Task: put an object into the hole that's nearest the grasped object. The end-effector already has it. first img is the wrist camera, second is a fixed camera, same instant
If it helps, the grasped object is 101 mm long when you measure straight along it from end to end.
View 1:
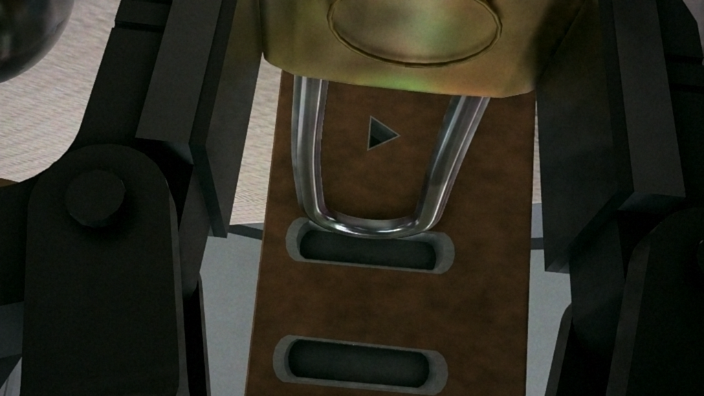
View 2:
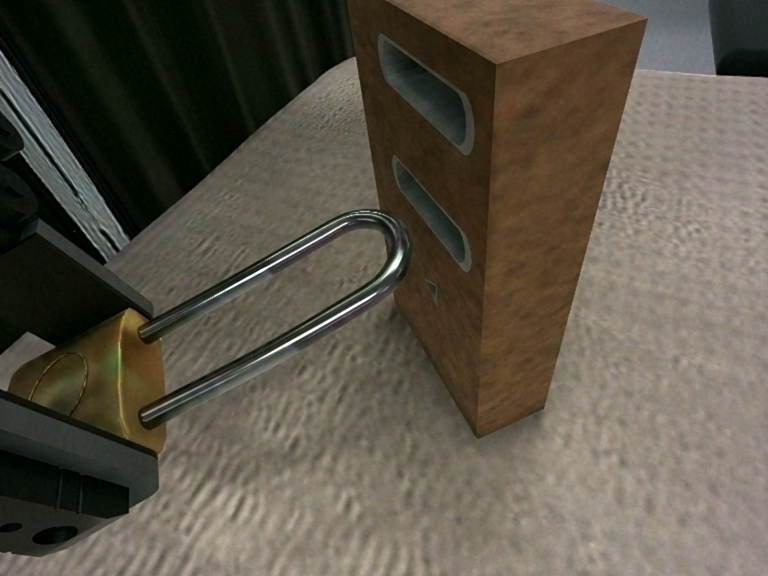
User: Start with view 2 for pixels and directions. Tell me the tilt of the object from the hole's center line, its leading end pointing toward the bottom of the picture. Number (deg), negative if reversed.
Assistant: -9

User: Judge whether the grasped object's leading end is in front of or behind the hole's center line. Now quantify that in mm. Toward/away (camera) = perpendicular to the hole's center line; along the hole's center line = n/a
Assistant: 0 mm

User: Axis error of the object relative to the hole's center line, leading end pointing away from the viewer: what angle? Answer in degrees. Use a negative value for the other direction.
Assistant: -10

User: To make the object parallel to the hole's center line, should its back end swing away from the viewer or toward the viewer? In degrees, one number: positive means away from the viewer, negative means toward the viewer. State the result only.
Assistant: -10

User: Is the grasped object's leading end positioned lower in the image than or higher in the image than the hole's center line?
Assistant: lower

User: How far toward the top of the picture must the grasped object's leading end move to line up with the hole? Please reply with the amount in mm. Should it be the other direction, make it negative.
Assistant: 2
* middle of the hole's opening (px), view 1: (370, 245)
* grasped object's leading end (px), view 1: (365, 233)
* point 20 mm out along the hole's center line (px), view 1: (374, 232)
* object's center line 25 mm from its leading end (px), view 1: (375, 186)
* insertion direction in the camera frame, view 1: [-0.02, 0.21, 0.98]
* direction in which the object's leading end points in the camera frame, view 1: [-0.06, 0.42, 0.90]
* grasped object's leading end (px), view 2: (407, 227)
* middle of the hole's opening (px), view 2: (427, 208)
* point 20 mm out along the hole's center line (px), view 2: (347, 237)
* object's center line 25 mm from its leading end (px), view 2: (312, 279)
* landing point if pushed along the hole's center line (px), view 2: (430, 218)
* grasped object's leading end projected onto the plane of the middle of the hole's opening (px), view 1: (364, 237)
